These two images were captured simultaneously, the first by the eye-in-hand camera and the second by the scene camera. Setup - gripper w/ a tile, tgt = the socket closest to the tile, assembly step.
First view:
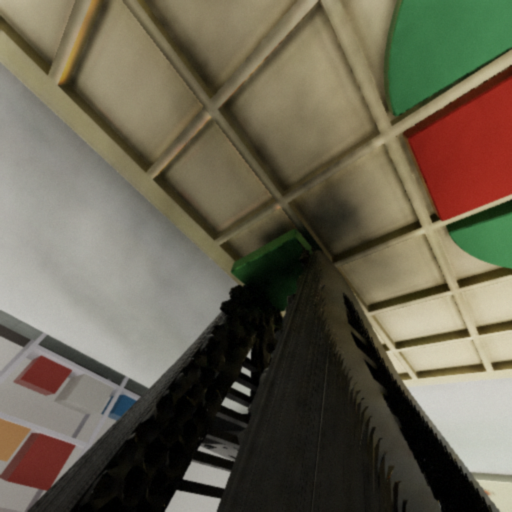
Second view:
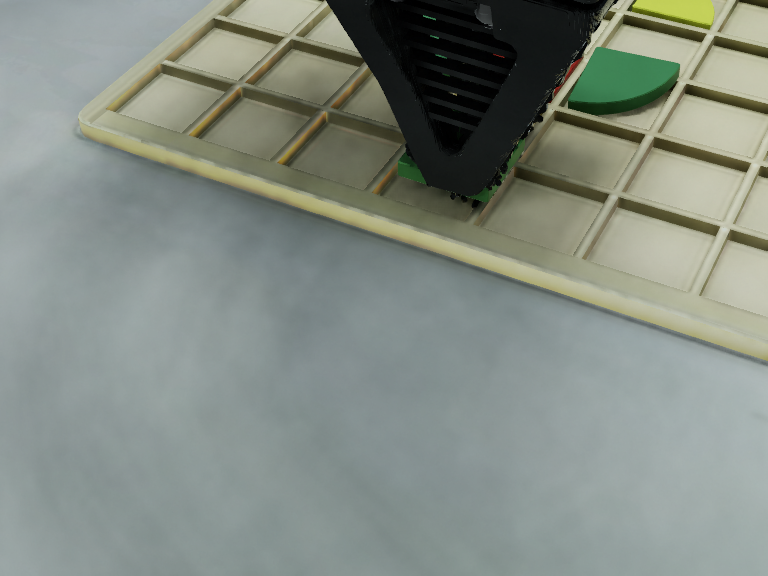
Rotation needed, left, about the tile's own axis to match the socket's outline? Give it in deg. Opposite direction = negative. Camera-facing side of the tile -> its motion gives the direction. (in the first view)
-1
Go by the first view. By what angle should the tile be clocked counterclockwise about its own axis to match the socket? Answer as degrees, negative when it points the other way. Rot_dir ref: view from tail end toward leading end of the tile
-1
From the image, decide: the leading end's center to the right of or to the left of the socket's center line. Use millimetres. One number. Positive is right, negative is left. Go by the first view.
6
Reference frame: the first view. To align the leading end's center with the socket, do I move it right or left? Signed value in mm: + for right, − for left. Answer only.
-6
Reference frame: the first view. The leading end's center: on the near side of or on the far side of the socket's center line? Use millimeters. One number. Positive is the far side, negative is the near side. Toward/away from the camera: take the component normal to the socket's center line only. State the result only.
2
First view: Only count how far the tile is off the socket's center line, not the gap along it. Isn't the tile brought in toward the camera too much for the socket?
No
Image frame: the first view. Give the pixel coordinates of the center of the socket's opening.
[271, 255]
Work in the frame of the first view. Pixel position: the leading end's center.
[285, 271]
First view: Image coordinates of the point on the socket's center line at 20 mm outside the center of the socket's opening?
[262, 299]
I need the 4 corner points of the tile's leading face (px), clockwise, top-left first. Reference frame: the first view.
[232, 262], [295, 227], [340, 280], [278, 303]
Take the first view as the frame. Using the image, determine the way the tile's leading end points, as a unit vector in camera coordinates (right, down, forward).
[0.16, -0.66, 0.73]
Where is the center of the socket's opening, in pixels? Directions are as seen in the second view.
[439, 178]
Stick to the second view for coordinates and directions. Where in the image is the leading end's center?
[461, 162]
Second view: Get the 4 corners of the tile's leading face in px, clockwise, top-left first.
[437, 124], [524, 149], [487, 203], [396, 175]
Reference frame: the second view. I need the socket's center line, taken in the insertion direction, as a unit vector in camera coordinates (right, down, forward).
[0.03, 0.73, 0.68]
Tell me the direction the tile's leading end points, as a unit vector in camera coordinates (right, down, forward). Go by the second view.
[0.00, 0.73, 0.68]
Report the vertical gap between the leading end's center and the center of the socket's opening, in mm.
5
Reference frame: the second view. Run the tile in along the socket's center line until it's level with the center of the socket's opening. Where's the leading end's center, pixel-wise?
[461, 177]
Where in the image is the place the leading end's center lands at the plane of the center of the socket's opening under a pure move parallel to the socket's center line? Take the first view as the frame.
[286, 261]
